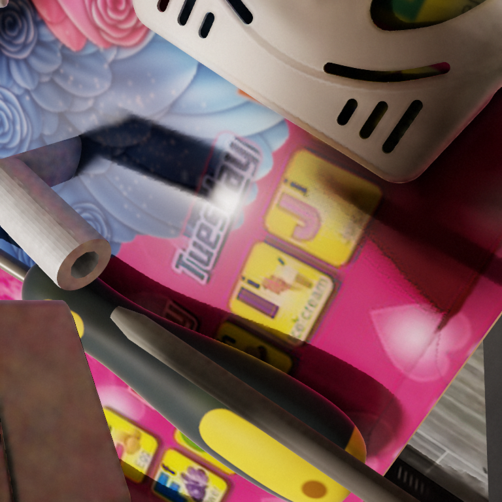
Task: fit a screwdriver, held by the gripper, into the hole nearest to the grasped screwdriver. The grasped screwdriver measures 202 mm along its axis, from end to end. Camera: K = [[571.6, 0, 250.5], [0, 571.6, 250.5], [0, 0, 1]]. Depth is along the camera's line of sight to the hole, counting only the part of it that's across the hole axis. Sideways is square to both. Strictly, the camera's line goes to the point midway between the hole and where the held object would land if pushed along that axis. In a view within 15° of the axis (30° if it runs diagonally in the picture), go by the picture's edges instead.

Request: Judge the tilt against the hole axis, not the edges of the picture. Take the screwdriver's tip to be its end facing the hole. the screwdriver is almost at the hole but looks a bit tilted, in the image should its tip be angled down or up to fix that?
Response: its tip should be angled up.

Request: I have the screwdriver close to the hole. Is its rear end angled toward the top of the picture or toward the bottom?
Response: Top

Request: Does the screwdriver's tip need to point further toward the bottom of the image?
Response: No

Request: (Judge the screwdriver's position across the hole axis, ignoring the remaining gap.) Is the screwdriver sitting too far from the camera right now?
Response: No

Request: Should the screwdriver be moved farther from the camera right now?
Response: Yes

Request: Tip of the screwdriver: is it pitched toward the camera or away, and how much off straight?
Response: Toward, 12°

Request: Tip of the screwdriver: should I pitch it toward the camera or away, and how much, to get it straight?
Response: Away, 12°

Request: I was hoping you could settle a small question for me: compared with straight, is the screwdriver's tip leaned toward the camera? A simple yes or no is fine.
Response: Yes
